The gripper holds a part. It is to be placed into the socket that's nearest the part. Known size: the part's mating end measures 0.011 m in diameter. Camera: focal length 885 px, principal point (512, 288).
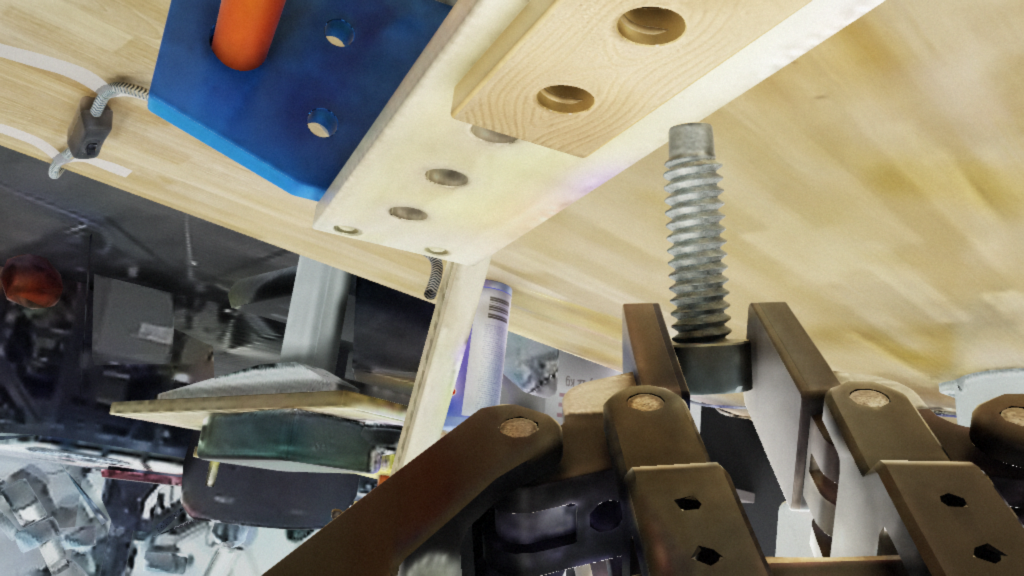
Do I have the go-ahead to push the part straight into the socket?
Not yet. Tilt the part's tail end 7° left and 16° to the near side, pivoting on its leading end. Move the part 8.8 mm left and 1.2 mm to the near side. Then guide it straight in.
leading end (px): (690, 125)
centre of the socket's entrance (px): (651, 27)
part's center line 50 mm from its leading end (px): (704, 385)
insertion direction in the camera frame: [0.11, -0.95, 0.28]
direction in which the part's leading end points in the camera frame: [-0.05, -1.00, 0.02]
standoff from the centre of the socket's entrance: 20.8 mm
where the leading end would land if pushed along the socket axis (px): (695, 31)
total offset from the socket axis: 8.9 mm
